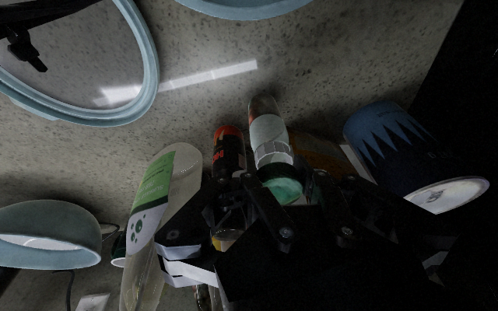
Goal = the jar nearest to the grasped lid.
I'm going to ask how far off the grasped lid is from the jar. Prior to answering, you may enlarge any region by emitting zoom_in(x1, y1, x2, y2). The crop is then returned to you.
zoom_in(220, 120, 320, 220)
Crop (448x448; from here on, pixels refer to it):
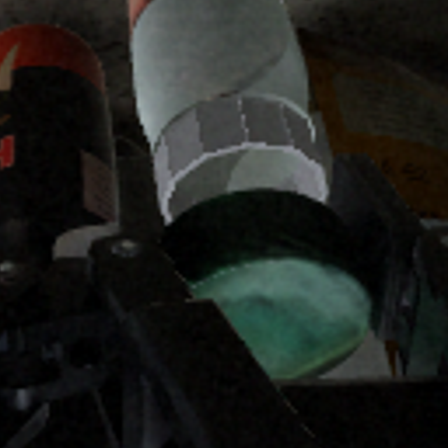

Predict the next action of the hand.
Swing the grasped lid's rear end 7° away from the camera, pivoting on its leading end. Move the grasped lid 1.7 mm right and 1.7 mm away from the camera. Then guide it straight on.
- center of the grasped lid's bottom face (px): (248,262)
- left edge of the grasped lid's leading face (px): (146,283)
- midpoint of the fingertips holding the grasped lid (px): (237,192)
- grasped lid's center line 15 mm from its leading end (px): (261,322)
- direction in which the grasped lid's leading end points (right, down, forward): [-0.05, -0.65, 0.76]
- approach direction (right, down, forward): [-0.07, -0.73, 0.68]
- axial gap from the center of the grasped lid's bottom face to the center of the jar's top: 17.3 mm
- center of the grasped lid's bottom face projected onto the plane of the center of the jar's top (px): (235,197)
